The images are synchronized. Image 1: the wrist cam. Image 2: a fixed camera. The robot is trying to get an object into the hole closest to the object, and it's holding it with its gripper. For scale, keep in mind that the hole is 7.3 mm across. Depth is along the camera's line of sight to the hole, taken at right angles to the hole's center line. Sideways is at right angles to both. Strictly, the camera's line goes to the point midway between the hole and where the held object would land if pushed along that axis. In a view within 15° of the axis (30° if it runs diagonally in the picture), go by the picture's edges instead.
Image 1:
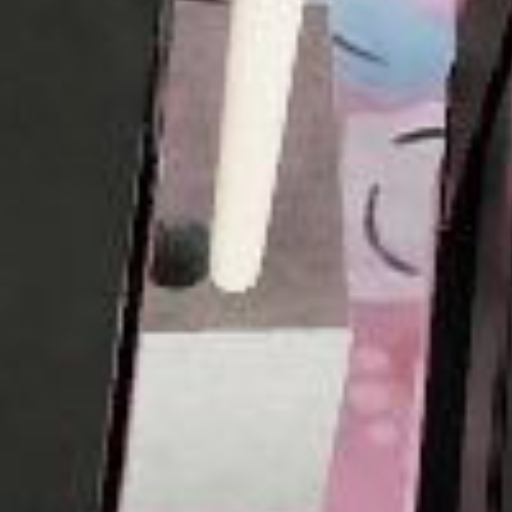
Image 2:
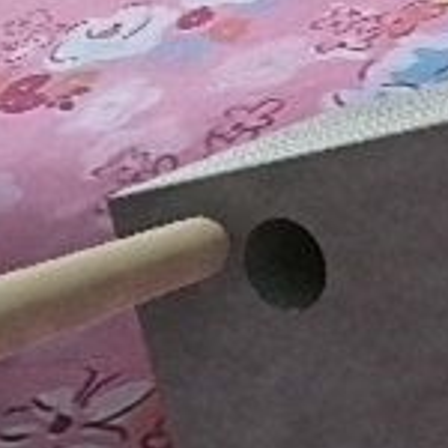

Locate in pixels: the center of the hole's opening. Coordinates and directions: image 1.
(175, 252)
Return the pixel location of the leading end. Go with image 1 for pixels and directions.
(233, 272)
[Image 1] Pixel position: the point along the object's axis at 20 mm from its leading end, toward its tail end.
(245, 177)
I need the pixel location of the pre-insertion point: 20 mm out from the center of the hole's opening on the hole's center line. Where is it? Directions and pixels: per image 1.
(183, 144)
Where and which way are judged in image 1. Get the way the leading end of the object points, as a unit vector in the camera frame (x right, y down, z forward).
[-0.07, 0.58, 0.81]
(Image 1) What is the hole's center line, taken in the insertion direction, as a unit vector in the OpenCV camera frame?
[-0.07, 0.63, 0.77]
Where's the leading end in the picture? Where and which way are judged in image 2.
(210, 243)
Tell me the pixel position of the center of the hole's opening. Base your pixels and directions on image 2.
(284, 264)
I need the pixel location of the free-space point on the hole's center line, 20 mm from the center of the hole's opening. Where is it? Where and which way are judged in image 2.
(139, 344)
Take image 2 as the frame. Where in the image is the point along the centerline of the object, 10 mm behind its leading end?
(136, 268)
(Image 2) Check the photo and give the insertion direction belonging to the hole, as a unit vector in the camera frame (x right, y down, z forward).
[0.57, -0.03, 0.82]
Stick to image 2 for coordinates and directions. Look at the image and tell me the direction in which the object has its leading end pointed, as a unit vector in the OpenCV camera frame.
[0.59, 0.03, 0.81]
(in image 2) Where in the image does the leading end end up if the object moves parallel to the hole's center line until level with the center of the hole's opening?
(221, 238)
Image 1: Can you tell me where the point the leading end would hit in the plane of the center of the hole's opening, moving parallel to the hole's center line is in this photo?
(232, 281)
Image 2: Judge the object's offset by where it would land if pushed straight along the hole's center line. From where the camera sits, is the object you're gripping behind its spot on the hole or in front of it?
Behind
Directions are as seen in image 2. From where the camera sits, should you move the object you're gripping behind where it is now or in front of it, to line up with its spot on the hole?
In front
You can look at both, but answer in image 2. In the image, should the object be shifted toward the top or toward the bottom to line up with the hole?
Toward the bottom
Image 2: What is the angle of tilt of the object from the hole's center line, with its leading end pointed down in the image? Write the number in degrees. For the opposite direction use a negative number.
4
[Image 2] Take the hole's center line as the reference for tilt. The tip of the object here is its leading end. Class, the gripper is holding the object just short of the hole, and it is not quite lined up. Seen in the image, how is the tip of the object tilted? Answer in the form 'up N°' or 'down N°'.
down 4°
